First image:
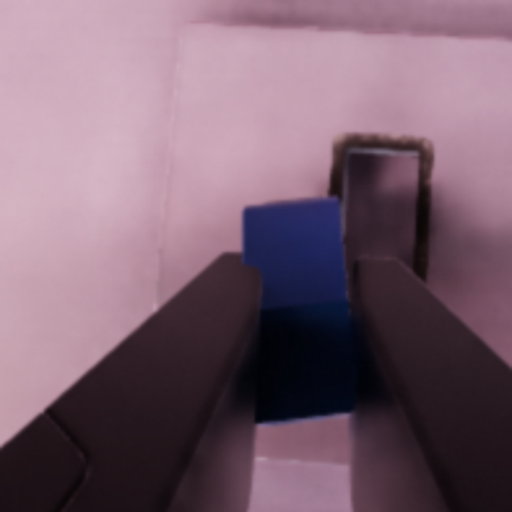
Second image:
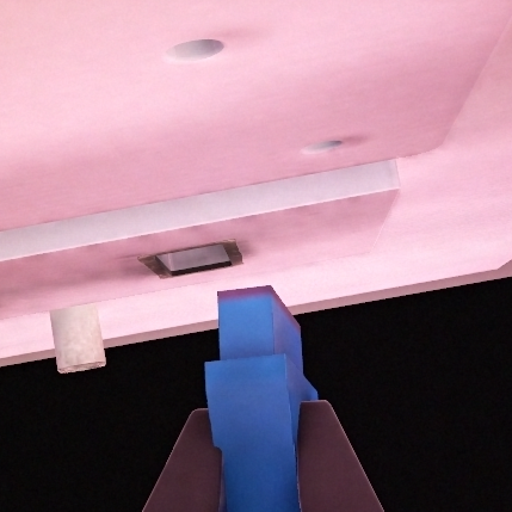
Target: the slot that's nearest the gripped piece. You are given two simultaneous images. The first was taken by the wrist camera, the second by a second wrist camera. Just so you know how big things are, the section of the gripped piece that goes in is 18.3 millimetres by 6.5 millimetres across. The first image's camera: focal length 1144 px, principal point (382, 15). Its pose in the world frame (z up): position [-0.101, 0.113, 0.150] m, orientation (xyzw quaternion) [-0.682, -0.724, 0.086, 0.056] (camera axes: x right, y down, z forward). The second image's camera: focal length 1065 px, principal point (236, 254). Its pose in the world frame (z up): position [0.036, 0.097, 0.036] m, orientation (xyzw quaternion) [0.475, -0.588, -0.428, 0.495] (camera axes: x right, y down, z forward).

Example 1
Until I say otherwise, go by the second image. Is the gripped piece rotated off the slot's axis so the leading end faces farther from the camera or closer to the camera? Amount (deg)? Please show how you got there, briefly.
If it were straight, the gripped piece would be seen about 85° from end-on
It's seen about 73° from end-on
Its rear end leans 85 - 73 = 12° closer to the camera, so its leading end points farther from the camera
=> Farther, 12°

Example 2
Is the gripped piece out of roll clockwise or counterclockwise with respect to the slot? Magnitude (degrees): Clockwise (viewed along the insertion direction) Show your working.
Across its leading end, its midline runs from (235, 312) to (286, 306)
Matched to the slot, that would run from (235, 311) to (287, 308)
So it's rolled about 9° counterclockwise
=> Counterclockwise, 9°

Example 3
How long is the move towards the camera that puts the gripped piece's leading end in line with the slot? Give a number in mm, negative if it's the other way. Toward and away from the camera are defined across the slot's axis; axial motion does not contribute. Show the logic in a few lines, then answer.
Leading end at (261, 309), slot at (195, 261)
Gap along the axis ≈ 8.3 mm
Pushed straight in, it lands at (249, 244)
Its miss has a component of 6.4 px closer to the camera
Scale that way ≈ 1.14 px/mm
Offset = 6.4 / 1.14 = 5.6 mm
=> -5.6

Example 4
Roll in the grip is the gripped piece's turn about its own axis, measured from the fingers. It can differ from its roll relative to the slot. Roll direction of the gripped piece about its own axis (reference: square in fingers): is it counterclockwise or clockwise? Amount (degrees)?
Counterclockwise, 8°

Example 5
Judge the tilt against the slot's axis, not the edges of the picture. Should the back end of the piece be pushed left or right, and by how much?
Right, 7°

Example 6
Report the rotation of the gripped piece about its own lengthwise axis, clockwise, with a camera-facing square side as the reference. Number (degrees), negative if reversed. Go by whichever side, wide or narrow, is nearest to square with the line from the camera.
-12
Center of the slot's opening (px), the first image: (377, 238)
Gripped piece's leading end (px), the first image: (301, 283)
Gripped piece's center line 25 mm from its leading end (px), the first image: (300, 356)
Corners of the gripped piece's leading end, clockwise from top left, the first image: (263, 202), (323, 195), (339, 363), (279, 370)
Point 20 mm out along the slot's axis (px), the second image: (221, 412)
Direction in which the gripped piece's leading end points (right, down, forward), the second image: [-0.04, -0.94, 0.34]
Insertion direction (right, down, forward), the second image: [-0.17, -0.97, 0.14]
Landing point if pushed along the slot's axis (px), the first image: (309, 281)
